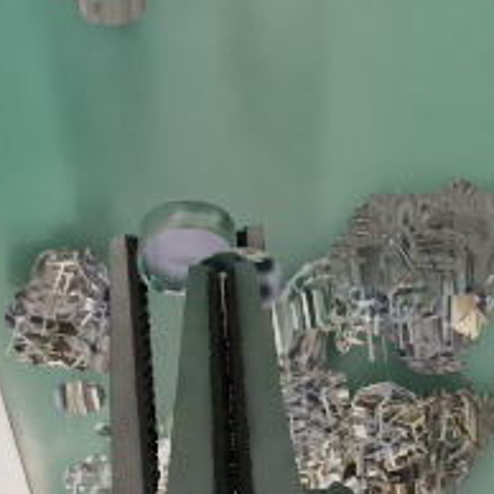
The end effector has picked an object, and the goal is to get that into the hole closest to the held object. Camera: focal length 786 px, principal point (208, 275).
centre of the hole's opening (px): (187, 261)
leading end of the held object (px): (237, 280)
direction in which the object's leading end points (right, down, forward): [-0.02, -0.57, 0.82]
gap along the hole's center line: 6.9 mm
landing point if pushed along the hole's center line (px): (236, 265)
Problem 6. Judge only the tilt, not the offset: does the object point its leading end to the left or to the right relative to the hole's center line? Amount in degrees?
right, 0.6°
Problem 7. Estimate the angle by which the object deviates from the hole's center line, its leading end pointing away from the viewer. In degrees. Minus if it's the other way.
1.3
